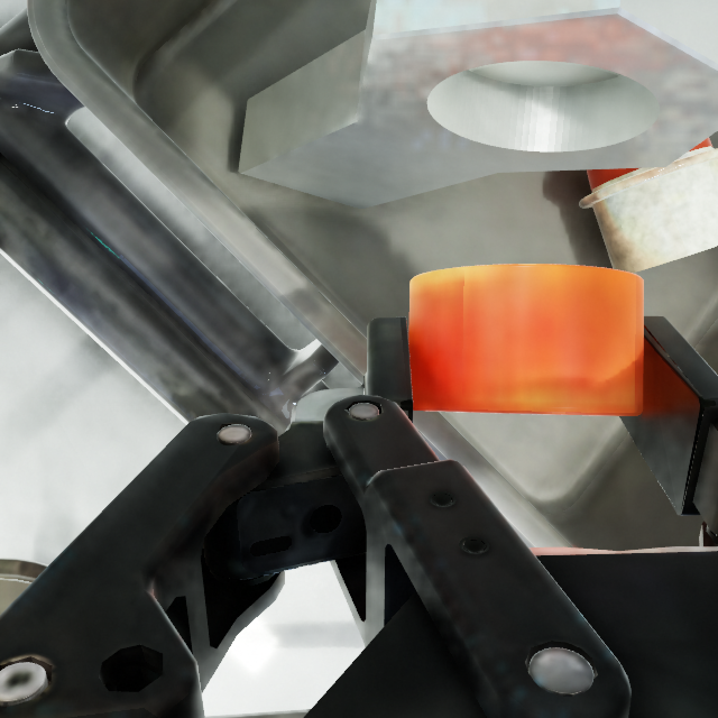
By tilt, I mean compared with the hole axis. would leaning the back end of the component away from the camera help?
no
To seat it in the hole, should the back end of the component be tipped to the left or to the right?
left
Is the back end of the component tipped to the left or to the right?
right
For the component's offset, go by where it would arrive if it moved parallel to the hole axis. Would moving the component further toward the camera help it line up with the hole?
No
